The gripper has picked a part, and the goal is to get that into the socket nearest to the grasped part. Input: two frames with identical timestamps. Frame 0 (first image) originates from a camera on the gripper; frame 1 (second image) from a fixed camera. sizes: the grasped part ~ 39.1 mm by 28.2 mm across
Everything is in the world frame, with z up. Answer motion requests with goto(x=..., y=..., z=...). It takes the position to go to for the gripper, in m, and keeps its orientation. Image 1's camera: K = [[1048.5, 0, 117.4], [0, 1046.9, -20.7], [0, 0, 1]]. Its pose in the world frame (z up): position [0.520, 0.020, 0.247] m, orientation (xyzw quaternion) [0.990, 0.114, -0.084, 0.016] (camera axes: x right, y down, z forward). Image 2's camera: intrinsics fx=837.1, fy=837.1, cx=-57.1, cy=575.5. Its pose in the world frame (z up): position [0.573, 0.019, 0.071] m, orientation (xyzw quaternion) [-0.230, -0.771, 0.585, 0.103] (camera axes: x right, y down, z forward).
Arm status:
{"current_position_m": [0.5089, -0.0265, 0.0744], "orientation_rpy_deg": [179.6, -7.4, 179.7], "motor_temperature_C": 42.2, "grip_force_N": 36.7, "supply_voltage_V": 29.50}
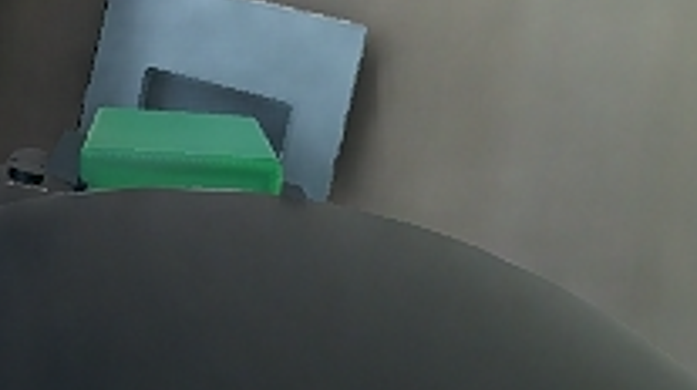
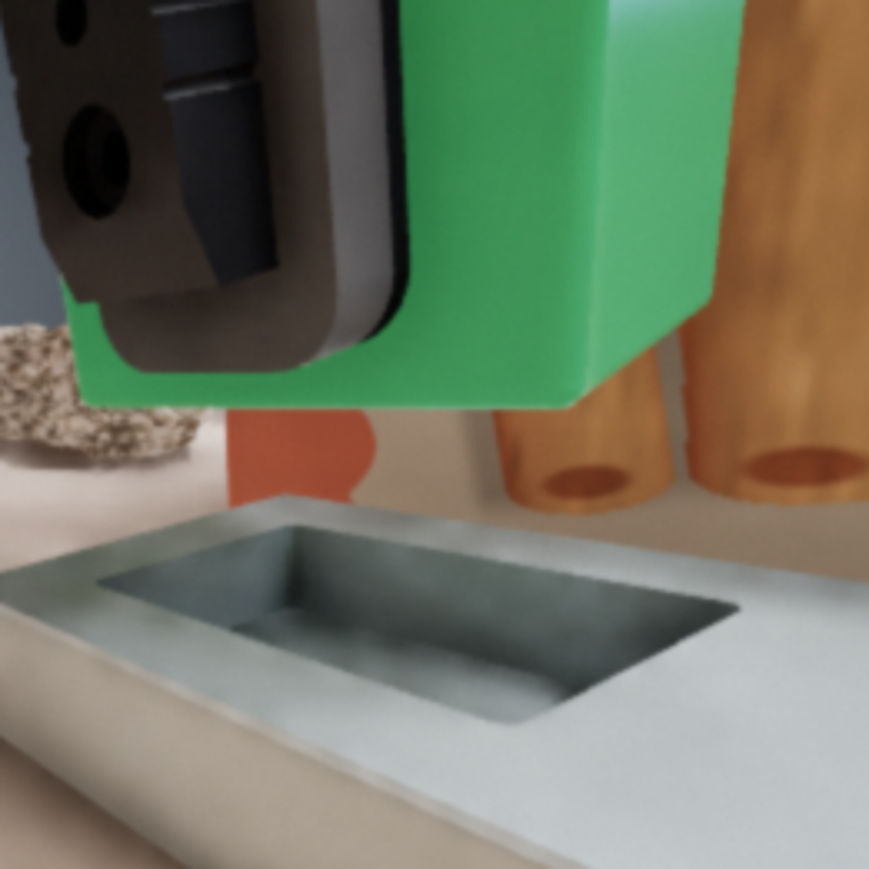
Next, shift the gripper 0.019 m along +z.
goto(x=0.5089, y=-0.0265, z=0.0934)
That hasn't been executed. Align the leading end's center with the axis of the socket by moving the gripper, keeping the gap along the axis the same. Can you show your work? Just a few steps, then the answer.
Now at [0.5089, -0.0265, 0.0744]
Move by [0.0018, 0.0029, 0.0000]
x: 0.5089 + 0.0018 = 0.5107
y: -0.0265 + 0.0029 = -0.0236
z: 0.0744 + 0.0000 = 0.0744
Answer: goto(x=0.5107, y=-0.0236, z=0.0744)
